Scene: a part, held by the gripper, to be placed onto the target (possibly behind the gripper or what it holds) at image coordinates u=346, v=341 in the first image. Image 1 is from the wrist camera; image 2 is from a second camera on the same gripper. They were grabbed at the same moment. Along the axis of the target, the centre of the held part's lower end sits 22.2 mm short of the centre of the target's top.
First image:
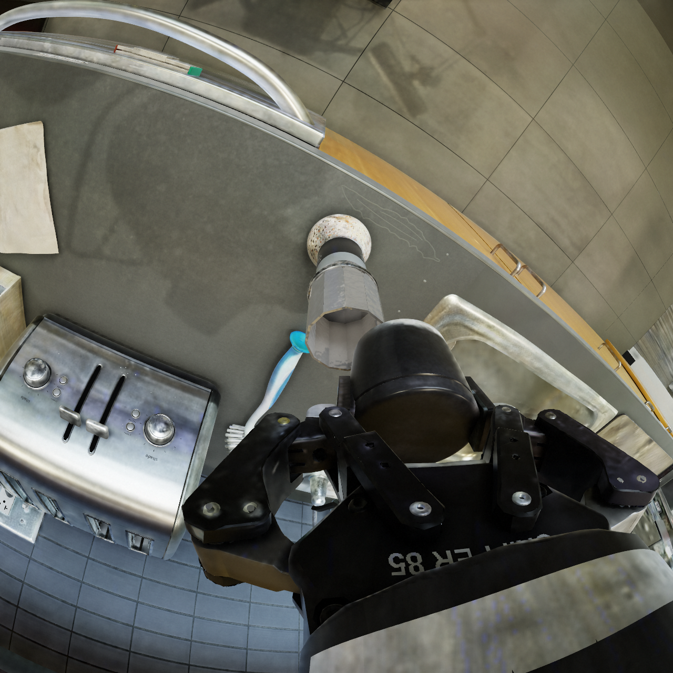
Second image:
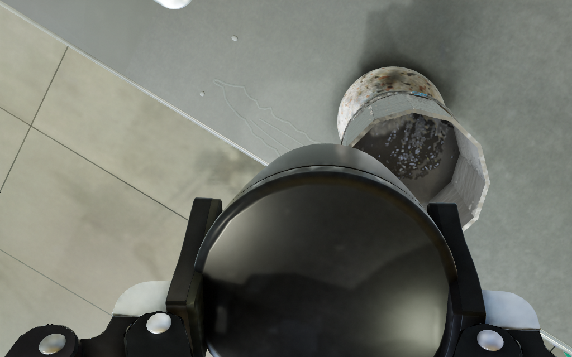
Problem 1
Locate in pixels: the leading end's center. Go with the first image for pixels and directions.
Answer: (400,356)

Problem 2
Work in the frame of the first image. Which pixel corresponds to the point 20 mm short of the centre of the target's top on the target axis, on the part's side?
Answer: (348,364)

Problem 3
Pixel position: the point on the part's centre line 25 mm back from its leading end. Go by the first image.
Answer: (405,390)

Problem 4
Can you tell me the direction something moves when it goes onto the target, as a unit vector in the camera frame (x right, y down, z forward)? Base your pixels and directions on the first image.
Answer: [-0.02, -0.63, 0.77]

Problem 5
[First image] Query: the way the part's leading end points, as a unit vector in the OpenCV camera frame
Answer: [0.03, -0.62, 0.79]

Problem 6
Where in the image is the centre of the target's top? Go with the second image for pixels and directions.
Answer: (412,183)

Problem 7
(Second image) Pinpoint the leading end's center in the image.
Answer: (325,223)

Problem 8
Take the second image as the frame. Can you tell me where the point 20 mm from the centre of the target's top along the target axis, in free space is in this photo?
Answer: (418,200)

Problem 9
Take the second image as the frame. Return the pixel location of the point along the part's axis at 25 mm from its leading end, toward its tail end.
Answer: (325,256)

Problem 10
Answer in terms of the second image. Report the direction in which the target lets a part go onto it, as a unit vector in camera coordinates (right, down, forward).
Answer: [0.11, -0.25, 0.96]

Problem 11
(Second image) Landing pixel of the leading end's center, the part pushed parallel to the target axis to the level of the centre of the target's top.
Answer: (328,202)

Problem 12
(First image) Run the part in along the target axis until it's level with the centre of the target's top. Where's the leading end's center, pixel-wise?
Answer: (394,330)

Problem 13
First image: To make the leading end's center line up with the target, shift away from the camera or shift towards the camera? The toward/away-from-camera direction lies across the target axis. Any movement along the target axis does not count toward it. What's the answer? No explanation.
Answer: Away

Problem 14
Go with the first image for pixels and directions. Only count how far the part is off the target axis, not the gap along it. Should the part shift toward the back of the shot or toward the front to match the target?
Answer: Toward the back

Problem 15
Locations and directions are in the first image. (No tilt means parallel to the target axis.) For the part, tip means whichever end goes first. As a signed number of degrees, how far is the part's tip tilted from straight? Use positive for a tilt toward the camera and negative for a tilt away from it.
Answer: -2°

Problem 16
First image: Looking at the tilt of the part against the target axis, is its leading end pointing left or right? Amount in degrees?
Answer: 3 degrees right

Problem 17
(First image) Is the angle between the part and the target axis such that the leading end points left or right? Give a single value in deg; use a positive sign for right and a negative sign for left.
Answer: 3
